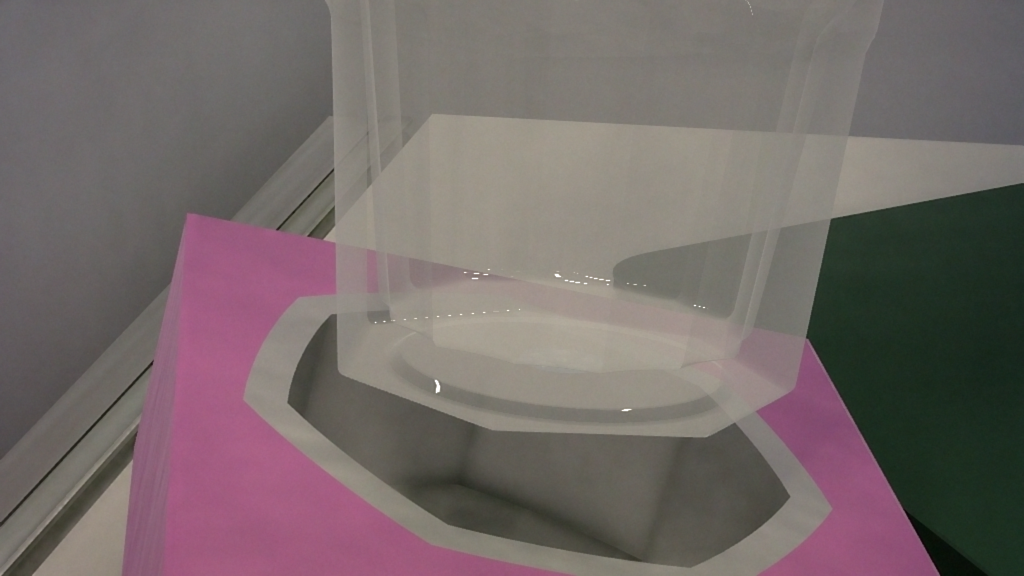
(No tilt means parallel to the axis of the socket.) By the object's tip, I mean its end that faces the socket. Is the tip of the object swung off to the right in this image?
Yes.
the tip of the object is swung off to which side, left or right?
right
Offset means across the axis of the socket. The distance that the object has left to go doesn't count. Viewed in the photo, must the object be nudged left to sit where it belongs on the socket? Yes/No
Yes
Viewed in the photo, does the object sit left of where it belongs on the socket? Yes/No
No
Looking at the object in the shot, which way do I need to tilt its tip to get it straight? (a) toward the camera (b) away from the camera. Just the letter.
b
